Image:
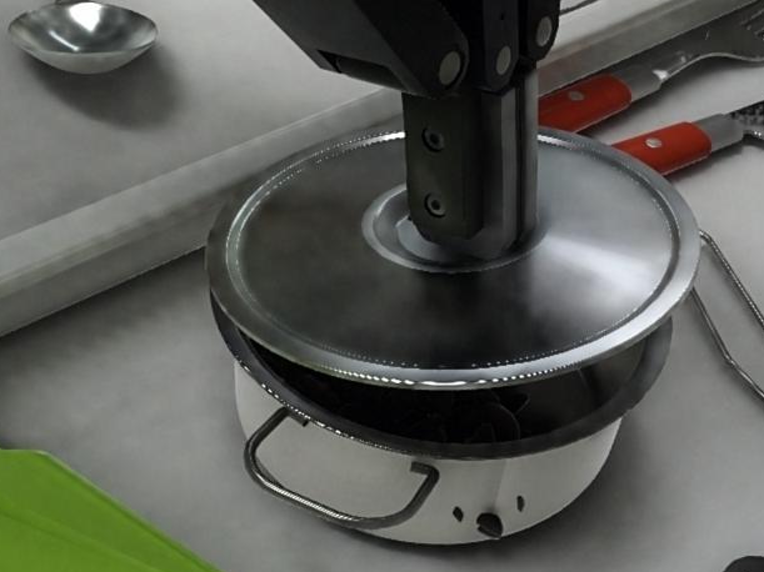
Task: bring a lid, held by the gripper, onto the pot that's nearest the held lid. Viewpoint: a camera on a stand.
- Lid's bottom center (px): (456, 240)
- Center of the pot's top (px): (446, 285)
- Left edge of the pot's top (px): (213, 249)
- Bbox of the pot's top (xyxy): [208, 149, 674, 459]
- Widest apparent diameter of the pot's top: 468 px
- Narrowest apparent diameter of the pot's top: 305 px
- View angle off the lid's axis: 58 deg
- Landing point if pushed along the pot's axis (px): (445, 306)
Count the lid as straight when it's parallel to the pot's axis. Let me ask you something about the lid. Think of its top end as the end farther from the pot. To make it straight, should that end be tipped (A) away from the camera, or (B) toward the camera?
B
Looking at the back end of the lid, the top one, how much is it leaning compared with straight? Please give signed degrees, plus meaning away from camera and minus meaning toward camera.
+6°
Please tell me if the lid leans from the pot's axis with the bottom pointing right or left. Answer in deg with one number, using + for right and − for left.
9
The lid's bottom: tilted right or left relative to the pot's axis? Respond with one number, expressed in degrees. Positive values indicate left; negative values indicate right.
-9
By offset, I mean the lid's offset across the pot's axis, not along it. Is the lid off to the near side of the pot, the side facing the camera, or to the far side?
near
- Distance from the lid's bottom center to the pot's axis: 6.9 mm
